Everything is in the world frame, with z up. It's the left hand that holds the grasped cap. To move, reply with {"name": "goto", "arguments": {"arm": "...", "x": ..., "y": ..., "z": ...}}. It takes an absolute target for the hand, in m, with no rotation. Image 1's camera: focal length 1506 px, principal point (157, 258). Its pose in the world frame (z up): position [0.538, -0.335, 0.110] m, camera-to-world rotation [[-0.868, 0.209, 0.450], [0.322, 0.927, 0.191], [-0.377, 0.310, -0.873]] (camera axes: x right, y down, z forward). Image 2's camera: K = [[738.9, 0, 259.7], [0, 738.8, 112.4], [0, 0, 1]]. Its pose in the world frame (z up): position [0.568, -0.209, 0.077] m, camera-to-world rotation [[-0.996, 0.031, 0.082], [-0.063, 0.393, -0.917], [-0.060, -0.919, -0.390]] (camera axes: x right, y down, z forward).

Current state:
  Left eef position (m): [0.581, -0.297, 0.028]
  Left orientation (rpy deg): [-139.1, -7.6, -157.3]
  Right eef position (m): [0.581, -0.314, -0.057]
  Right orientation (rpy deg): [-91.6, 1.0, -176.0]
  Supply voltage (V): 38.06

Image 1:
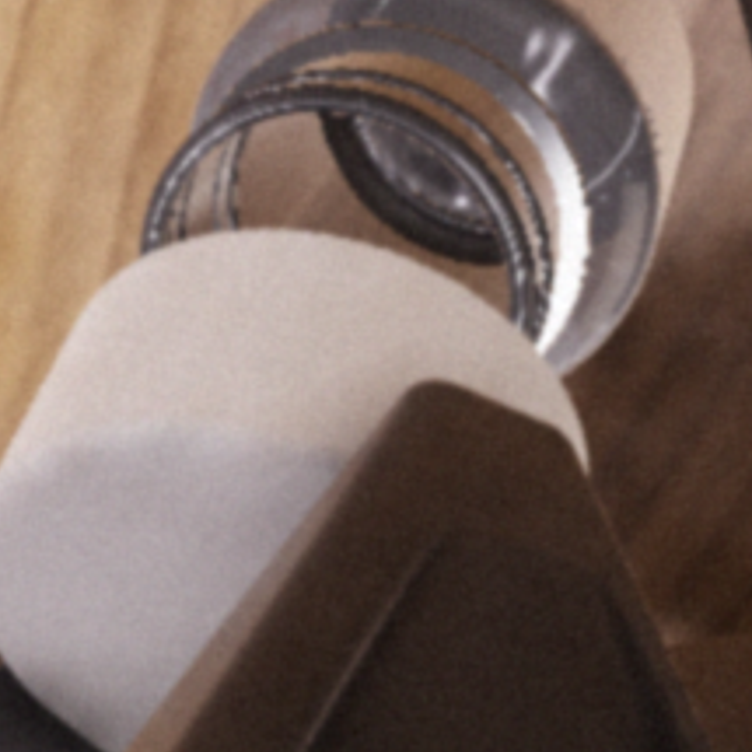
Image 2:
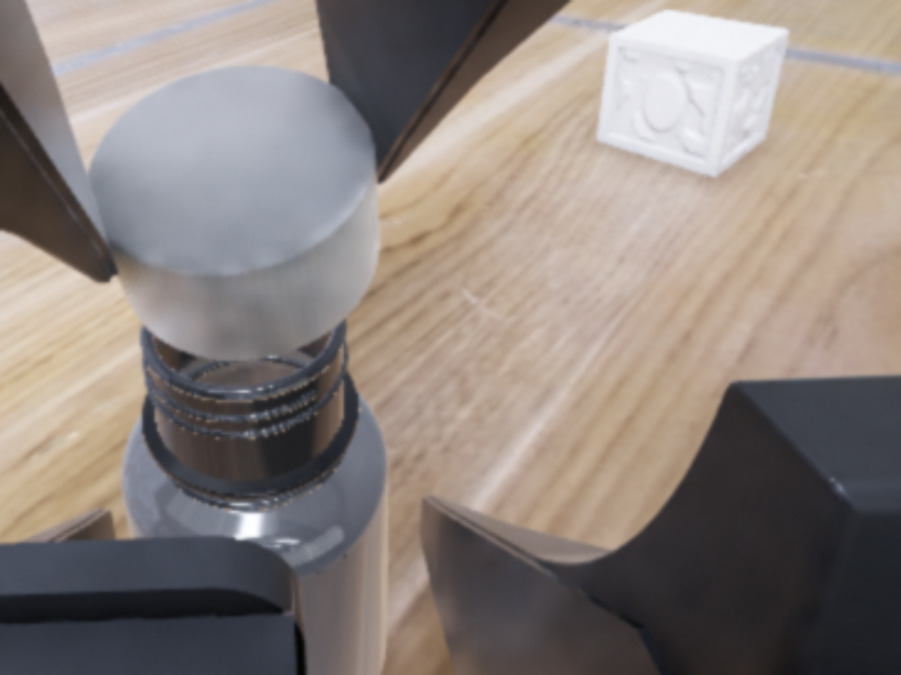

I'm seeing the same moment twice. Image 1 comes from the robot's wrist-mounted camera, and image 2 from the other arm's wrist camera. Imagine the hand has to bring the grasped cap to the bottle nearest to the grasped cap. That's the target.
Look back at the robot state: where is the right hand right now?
[0.581, -0.314, -0.057]
